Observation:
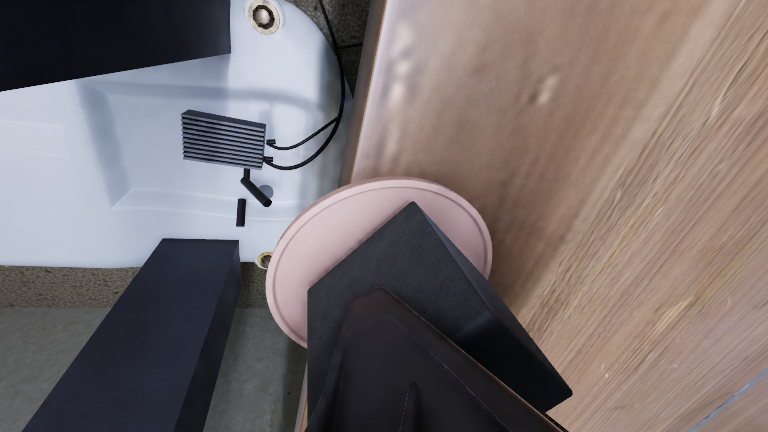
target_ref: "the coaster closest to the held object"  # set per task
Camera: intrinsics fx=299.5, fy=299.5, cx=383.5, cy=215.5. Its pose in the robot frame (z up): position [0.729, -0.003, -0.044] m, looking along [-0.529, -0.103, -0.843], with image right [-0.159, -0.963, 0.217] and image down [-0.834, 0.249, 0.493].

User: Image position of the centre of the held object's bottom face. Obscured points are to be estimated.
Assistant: [401, 282]

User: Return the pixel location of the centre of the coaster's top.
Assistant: [386, 283]

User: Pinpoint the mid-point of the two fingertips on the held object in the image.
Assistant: [418, 329]

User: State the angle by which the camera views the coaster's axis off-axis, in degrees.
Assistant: 44.6 deg

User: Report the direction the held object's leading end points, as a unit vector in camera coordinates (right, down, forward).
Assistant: [-0.22, -0.48, 0.85]

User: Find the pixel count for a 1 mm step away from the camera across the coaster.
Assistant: 1.7

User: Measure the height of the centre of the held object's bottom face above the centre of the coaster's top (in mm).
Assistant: 5 mm

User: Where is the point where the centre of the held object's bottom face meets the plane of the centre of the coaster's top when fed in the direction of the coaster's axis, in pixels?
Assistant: [398, 274]

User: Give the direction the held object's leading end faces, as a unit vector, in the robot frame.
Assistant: [-0.02, 0.00, -1.00]

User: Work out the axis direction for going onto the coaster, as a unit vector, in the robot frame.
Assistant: [0.00, 0.00, -1.00]

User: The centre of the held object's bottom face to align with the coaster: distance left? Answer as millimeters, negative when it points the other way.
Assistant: 6

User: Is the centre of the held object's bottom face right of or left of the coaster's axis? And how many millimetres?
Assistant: Right, 6 mm

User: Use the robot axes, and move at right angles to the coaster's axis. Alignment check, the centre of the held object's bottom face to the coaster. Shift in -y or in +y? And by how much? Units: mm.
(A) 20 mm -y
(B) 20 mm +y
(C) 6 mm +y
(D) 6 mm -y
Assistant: C

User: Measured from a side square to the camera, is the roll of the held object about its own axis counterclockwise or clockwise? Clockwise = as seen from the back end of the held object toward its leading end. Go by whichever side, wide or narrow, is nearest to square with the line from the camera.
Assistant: Counterclockwise

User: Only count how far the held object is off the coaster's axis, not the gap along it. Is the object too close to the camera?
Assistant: Yes.

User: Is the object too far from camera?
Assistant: No

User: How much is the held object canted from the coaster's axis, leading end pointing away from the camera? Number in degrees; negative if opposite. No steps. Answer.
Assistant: 0.9
